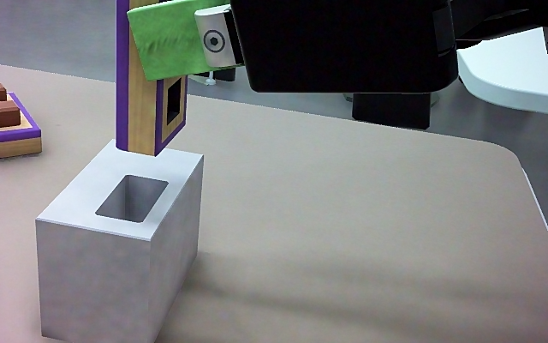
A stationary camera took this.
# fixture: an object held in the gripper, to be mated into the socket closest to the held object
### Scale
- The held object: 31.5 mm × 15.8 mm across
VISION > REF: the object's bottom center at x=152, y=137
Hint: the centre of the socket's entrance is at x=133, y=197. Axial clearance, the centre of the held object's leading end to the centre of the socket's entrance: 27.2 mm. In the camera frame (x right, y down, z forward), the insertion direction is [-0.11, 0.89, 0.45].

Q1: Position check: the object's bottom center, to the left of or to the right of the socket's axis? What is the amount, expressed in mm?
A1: right, 6.3 mm
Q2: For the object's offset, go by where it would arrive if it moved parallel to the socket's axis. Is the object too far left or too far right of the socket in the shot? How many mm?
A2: Right, 6.3 mm
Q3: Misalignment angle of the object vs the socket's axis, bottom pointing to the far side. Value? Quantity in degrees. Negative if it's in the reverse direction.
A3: -1
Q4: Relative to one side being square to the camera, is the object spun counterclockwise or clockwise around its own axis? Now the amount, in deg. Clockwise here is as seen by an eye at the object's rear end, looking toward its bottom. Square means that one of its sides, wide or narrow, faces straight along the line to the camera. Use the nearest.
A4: clockwise, 20°
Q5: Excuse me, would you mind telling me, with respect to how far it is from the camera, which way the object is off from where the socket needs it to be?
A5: Too near the camera
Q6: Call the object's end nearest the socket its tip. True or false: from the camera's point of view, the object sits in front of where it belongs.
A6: True
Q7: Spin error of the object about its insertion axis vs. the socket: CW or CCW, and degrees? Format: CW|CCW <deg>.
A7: CW 3
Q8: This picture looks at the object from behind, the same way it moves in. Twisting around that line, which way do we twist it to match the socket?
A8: Counterclockwise.
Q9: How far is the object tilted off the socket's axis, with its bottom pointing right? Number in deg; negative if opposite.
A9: 0
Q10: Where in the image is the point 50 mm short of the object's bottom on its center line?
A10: x=155, y=2
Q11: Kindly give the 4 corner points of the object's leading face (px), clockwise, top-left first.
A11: x=114, y=150, x=147, y=119, x=186, y=126, x=157, y=158
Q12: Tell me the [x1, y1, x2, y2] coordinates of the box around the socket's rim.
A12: [93, 174, 169, 223]
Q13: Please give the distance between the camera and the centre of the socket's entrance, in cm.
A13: 27.4 cm
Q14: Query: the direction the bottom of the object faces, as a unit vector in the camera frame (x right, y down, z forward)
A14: [-0.10, 0.89, 0.44]
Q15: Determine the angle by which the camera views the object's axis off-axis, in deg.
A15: 66°
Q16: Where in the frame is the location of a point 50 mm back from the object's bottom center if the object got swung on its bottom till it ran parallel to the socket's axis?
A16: x=156, y=2
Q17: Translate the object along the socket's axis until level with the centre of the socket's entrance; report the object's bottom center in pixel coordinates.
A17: x=150, y=201
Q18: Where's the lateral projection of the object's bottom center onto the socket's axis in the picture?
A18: x=134, y=133
